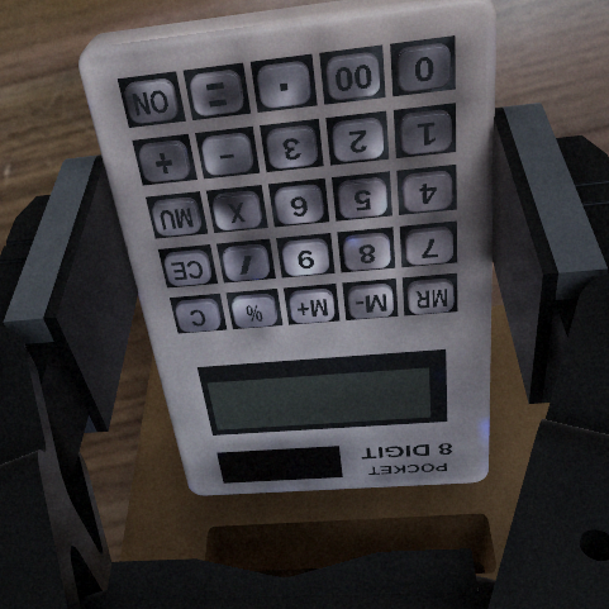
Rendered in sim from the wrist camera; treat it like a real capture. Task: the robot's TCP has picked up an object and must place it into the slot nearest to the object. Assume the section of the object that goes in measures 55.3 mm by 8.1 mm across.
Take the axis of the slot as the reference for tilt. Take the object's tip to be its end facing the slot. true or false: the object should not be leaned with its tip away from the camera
false

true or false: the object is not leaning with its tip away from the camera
true
